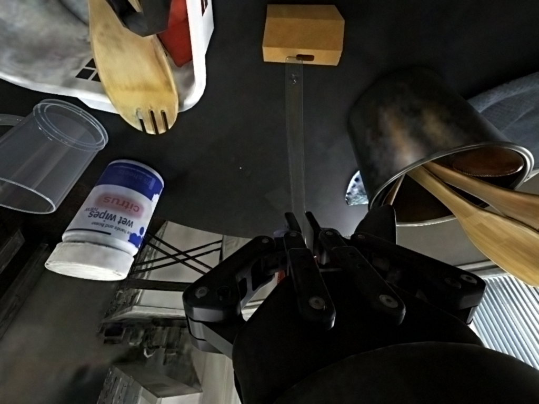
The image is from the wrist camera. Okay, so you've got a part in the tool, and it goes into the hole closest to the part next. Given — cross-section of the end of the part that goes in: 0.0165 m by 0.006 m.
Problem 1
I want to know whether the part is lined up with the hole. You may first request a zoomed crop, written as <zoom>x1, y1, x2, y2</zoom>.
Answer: <zoom>240, 20, 340, 120</zoom>
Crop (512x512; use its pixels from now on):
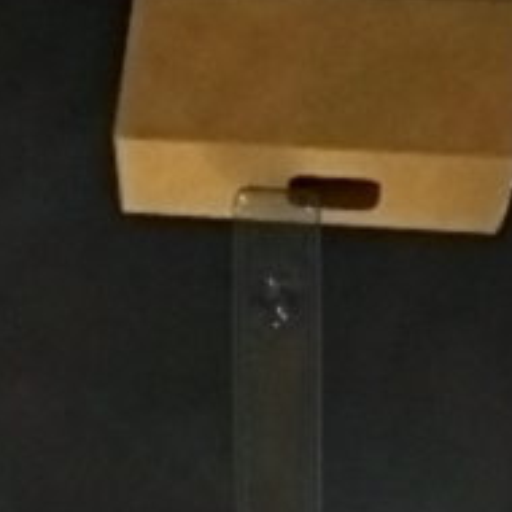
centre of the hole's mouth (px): [333, 193]
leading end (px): [276, 196]
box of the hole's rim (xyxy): [286, 175, 380, 210]
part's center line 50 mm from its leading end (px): [282, 455]
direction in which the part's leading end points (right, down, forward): [-0.01, -0.99, 0.10]
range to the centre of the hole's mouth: 23.1 cm
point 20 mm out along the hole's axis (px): [322, 291]
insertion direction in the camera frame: [0.12, -0.98, 0.14]
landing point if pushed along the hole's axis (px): [277, 189]
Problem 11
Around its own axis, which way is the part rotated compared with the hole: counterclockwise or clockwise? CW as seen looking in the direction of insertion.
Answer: clockwise
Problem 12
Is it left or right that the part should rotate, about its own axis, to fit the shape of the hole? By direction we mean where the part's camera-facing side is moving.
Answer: left
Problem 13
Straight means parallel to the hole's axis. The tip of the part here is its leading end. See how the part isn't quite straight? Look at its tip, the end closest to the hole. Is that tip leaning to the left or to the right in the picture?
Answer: Left
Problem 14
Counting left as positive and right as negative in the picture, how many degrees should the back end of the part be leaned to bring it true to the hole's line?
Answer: 7°
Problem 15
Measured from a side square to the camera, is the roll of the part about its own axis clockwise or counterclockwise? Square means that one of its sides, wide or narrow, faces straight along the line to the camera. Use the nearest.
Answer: clockwise
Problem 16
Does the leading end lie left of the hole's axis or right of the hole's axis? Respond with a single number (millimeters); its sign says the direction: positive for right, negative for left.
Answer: -10.2
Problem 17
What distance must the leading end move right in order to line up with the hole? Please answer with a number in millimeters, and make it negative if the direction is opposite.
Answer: 10.2
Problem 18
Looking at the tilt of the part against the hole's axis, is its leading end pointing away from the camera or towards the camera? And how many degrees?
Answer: towards, 3 deg
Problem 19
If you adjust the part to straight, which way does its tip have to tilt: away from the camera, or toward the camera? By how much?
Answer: Away from the camera, 3 degrees
